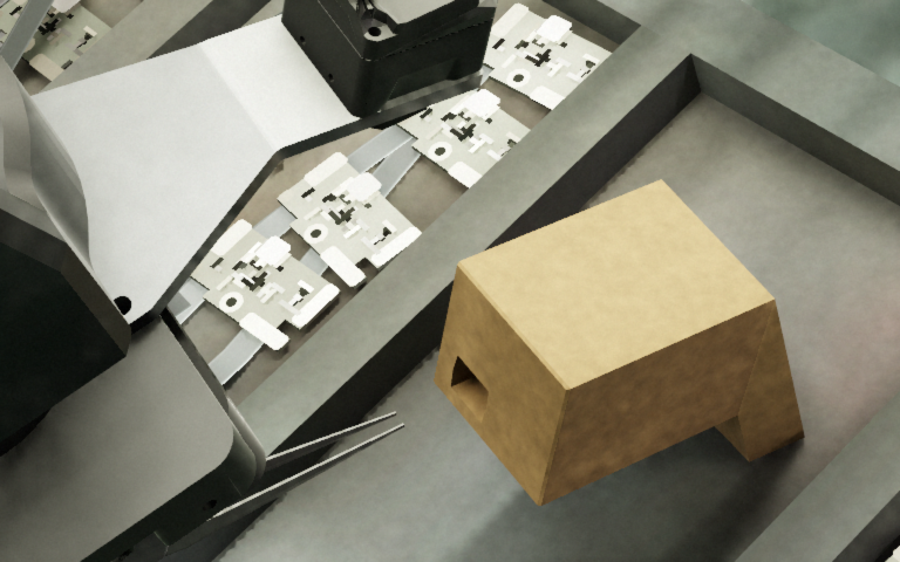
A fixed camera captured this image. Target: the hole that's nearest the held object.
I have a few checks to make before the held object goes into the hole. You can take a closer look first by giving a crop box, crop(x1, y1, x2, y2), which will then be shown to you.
crop(310, 250, 620, 560)
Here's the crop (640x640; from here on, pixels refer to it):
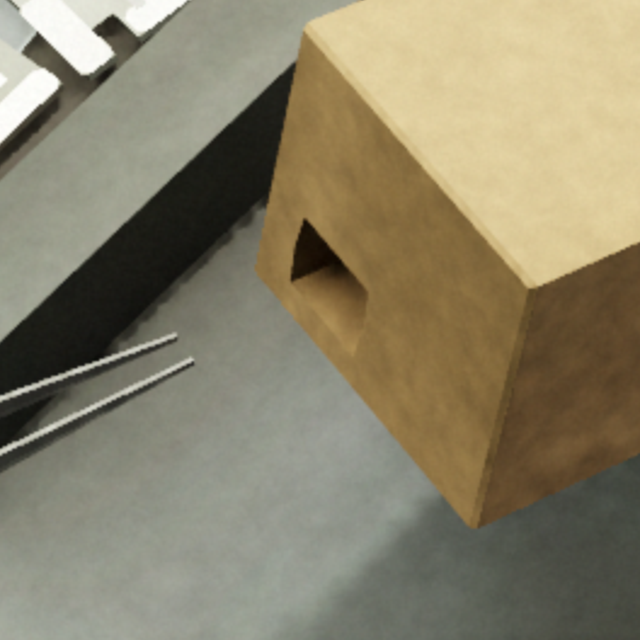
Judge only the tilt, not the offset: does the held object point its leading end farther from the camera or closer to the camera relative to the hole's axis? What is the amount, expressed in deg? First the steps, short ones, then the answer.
Leading end at [184, 349]
10 mm back along its center line: [95, 389]
If it were straight, that would be at [98, 386]
The difference has a component of 3.6 px farther from the camera
At about 4.52 px/mm, that's 3.6 / 4.52 = 0.8 mm
Its back end leans asin(0.8 / 10) = 5° that way, so its leading end points closer to the camera
Answer: Closer, 5 deg
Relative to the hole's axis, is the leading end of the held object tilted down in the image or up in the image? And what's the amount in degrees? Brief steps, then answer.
Leading end at [184, 349]
10 mm back along its center line: [95, 389]
If it were straight, that would be at [98, 386]
The difference has a component of 1.8 px down in the image
At about 10.54 px/mm, that's 1.8 / 10.54 = 0.2 mm
Its back end leans asin(0.2 / 10) = 1° that way, so its leading end points up in the image
Answer: Up, 1 deg
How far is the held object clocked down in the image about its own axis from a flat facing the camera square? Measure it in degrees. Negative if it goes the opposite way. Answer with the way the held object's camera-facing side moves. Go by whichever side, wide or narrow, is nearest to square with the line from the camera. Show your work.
Across its leading end, its midline runs from [174, 333] to [195, 365]
Square to the camera, that would run from [176, 330] to [193, 368]
So it's rolled about 23° up in the image
Answer: -23
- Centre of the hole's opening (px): [328, 286]
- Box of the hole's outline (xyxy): [288, 213, 370, 360]
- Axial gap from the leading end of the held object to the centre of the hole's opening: 17.0 mm
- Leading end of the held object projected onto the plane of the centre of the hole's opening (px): [329, 286]
